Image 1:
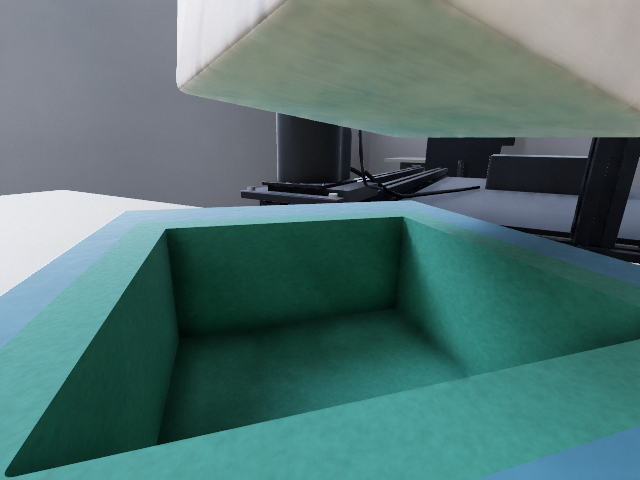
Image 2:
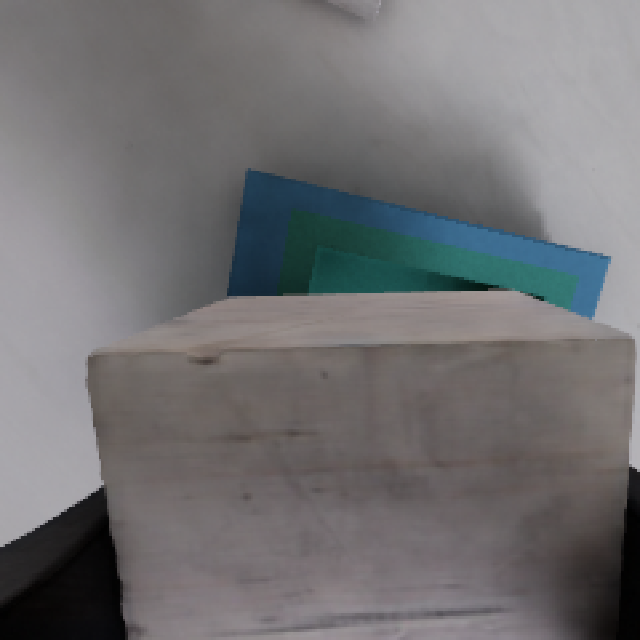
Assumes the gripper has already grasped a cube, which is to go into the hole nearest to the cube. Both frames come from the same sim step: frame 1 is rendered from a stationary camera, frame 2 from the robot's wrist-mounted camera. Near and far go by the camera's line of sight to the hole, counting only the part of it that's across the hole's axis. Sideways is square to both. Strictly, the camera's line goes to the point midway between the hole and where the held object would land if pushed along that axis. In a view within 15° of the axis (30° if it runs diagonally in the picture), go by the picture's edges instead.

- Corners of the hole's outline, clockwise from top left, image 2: (317, 245), (546, 296), (489, 502), (274, 471)
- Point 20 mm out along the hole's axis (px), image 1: (338, 169)
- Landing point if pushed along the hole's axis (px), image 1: (380, 247)

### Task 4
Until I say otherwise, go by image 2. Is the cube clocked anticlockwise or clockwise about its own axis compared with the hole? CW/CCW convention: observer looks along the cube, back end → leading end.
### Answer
Anticlockwise
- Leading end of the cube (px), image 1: (389, 112)
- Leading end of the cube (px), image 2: (377, 424)
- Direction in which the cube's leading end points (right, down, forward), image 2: [-0.02, -0.22, 0.97]
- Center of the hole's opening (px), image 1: (336, 260)
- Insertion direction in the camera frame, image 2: [-0.14, -0.23, 0.96]
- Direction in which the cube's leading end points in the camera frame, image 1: [-0.12, 0.97, 0.23]

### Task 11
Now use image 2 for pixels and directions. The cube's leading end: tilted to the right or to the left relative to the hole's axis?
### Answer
Right

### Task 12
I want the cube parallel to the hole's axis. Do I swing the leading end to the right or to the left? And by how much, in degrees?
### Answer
Left, 6°
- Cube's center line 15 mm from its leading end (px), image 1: (401, 39)

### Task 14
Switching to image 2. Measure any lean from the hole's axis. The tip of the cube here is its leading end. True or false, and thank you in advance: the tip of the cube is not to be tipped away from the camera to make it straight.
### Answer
True

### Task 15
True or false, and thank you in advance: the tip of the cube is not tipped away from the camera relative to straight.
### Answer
False
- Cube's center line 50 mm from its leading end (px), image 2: (375, 502)
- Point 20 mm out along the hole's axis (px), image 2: (420, 400)
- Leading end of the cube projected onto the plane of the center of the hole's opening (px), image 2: (366, 394)
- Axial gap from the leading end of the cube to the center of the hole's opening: 32.3 mm
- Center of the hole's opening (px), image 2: (409, 384)

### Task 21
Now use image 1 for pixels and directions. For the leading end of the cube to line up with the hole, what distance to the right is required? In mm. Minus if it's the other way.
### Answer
-10.4

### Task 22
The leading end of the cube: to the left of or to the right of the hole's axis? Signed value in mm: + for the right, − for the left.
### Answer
10.4
